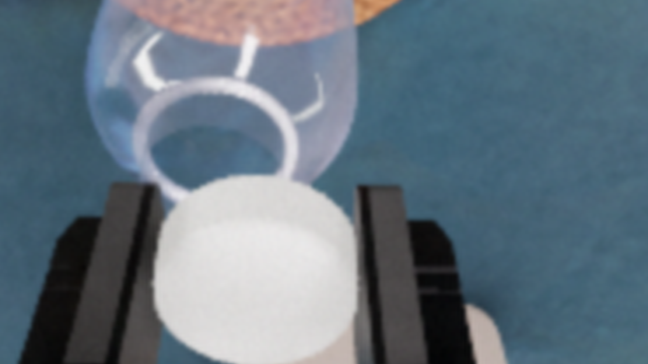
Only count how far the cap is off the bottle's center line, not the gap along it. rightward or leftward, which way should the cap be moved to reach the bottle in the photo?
leftward
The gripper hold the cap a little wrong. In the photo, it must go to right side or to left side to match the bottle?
Left side
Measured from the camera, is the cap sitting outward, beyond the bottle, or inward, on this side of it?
Inward
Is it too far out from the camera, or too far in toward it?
Too far in toward the camera, 2.6 mm.
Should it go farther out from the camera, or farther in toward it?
Farther out from the camera, 2.6 mm.
